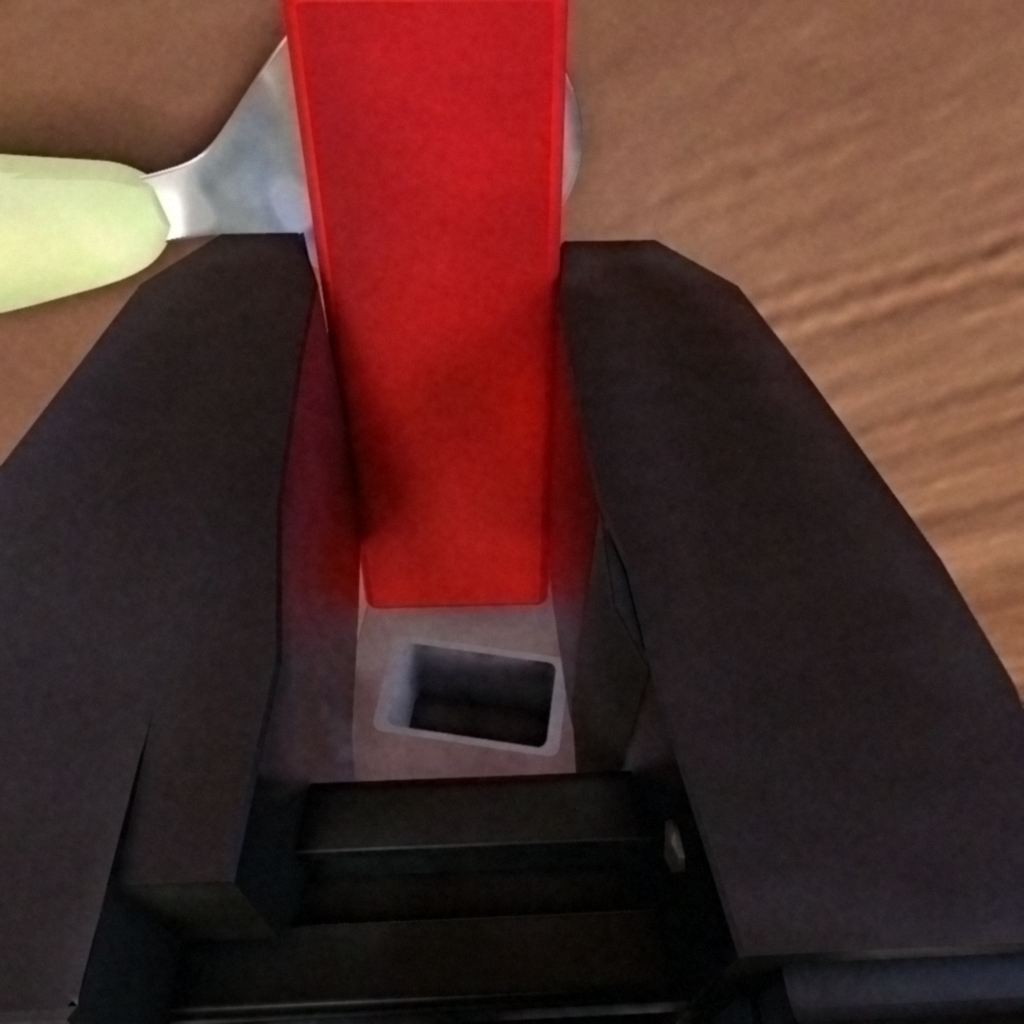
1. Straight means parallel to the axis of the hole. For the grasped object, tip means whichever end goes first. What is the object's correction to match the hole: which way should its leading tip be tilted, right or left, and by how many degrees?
Right, 1.7 degrees

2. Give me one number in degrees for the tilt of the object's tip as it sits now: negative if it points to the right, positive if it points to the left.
+1.7°

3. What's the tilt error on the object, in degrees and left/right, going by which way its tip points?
1.7° left

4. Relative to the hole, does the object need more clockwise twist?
Yes.

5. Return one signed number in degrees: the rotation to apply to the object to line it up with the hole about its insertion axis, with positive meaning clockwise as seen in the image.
10.5

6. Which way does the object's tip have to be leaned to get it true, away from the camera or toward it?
Away

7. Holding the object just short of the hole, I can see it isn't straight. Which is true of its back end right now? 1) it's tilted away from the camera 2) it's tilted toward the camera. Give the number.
1

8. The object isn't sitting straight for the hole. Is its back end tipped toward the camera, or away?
Away
